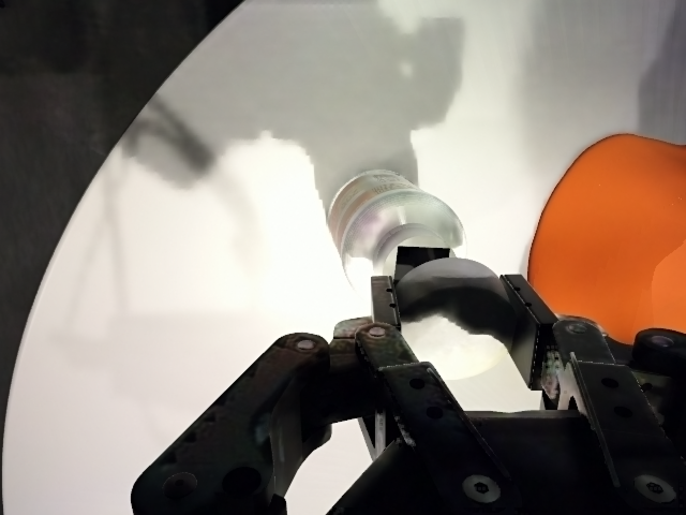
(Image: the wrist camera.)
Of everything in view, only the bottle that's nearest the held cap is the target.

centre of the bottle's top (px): (420, 273)
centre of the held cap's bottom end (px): (446, 306)
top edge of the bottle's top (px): (422, 235)
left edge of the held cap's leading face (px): (388, 304)
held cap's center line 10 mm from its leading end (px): (451, 325)
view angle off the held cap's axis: 40 degrees
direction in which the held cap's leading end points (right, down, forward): [0.01, -0.54, 0.84]
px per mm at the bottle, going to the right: 2.5
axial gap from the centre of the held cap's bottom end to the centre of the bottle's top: 29.0 mm
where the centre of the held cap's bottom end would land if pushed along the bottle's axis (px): (423, 276)
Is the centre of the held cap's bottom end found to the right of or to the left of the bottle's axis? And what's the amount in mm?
1.0 mm right
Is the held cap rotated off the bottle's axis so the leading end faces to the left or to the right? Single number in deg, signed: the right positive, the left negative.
7
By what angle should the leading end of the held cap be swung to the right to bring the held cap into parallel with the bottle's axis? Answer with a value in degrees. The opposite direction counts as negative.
-7
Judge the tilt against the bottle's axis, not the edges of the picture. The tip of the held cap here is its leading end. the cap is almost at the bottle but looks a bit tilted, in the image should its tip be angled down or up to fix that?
its tip should be angled down.
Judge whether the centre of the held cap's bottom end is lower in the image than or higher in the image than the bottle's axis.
lower
